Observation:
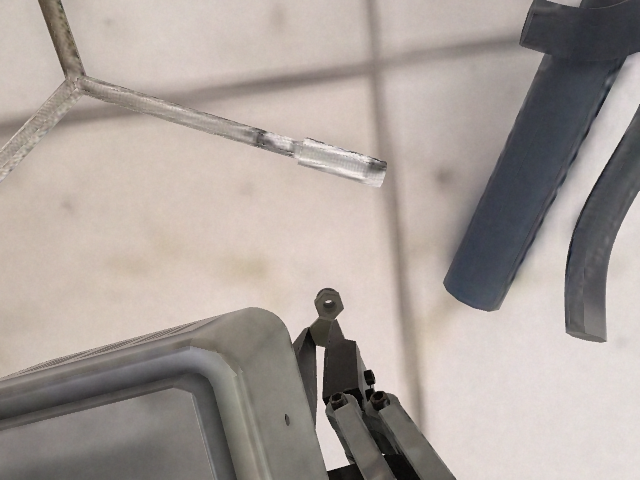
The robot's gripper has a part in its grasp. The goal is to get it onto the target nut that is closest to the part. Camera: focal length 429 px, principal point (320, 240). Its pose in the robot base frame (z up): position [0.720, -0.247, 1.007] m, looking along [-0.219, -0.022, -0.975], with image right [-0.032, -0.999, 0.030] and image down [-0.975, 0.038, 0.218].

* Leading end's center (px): (325, 330)
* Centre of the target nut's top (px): (329, 306)
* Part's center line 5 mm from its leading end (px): (324, 334)
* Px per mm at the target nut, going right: 1.9
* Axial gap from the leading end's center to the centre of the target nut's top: 29.9 mm
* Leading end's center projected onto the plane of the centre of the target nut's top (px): (322, 306)
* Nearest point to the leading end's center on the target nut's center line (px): (332, 330)
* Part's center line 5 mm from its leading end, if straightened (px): (325, 334)

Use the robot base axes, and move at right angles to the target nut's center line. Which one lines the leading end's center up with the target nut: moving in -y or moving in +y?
-y

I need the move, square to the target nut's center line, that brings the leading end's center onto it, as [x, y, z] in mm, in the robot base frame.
[-0.4, -3.6, 0.0]

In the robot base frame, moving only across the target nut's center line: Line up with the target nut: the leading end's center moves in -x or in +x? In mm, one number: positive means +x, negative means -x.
-0.4
